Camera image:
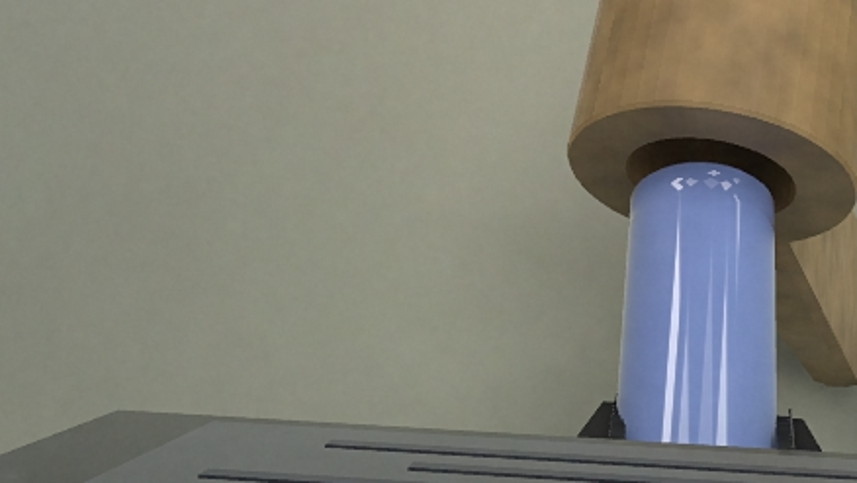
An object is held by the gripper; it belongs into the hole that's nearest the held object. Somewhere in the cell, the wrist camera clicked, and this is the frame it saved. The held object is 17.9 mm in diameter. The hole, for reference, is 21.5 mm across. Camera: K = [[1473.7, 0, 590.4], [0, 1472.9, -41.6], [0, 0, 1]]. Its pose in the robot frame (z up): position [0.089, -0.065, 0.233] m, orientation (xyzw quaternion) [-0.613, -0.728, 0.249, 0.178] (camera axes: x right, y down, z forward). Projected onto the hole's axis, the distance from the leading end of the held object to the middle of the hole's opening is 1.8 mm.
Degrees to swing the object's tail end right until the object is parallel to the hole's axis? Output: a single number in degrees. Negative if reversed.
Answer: -6
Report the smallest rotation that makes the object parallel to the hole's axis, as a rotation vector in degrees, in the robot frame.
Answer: [0, 7, -7]
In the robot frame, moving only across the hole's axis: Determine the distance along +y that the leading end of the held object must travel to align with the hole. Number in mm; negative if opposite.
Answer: 0.7
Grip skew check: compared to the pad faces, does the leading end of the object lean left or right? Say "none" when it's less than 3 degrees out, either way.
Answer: none
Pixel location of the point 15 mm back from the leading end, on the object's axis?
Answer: (699, 304)
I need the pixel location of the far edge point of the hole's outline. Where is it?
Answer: (704, 217)
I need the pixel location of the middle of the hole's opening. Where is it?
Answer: (709, 180)
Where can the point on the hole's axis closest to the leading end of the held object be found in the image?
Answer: (707, 193)
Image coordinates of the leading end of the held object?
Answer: (702, 198)
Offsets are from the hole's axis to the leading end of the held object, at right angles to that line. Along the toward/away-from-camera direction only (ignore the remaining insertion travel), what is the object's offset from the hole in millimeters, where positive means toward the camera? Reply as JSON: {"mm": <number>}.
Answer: {"mm": -1.7}
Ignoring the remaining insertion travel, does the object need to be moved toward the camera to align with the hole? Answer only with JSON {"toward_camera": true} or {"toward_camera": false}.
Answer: {"toward_camera": true}
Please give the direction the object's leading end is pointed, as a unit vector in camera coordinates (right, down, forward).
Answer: [0.08, -0.73, 0.67]
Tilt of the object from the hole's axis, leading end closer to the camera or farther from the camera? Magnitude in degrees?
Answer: 8 degrees farther
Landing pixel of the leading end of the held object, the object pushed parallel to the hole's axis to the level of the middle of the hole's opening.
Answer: (704, 185)
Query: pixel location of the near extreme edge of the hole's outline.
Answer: (716, 139)
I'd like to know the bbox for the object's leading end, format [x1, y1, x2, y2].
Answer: [630, 156, 774, 237]
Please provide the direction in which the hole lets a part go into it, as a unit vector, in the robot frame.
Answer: [-1.00, 0.00, 0.00]
